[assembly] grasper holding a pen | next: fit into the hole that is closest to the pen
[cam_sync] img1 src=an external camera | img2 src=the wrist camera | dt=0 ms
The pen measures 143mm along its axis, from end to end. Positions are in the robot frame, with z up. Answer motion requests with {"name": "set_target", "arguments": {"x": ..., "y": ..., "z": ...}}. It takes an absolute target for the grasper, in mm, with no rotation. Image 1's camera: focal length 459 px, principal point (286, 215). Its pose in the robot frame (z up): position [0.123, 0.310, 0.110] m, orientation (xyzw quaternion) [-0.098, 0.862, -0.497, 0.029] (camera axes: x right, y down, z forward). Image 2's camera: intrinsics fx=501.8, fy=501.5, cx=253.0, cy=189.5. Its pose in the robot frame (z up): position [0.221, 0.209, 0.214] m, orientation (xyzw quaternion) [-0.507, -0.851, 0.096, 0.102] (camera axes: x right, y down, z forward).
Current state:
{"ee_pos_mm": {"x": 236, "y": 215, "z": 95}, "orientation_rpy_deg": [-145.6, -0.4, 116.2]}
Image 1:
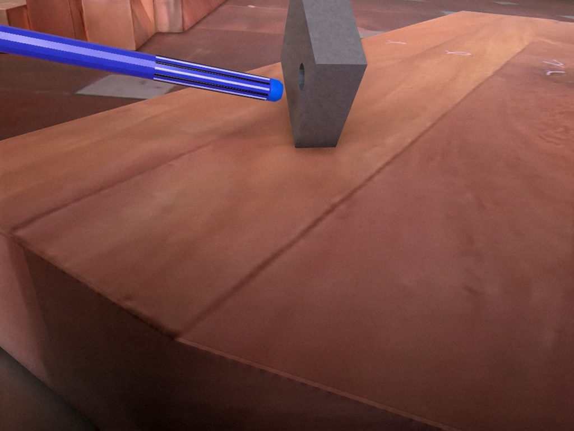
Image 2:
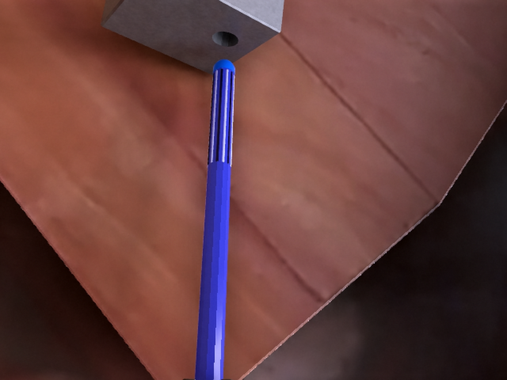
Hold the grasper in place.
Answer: {"name": "set_target", "arguments": {"x": 236, "y": 215, "z": 95}}
